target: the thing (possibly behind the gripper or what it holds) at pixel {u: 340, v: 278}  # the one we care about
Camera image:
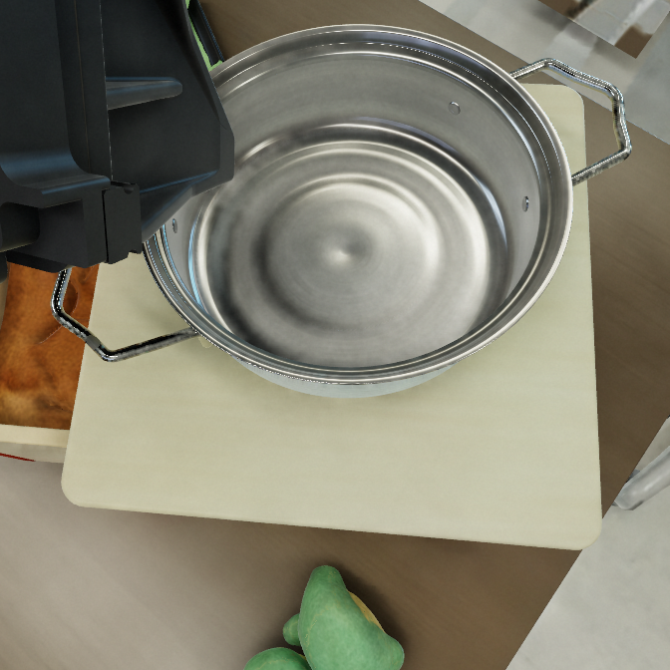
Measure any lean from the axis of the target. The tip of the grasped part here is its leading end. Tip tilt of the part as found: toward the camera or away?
As found, the tip is tilted 6° toward the camera.

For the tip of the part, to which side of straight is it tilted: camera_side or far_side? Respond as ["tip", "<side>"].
["tip", "camera_side"]

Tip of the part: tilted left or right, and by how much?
Right by 3°

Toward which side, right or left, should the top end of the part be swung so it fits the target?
right

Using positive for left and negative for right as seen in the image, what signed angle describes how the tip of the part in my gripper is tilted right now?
-3°
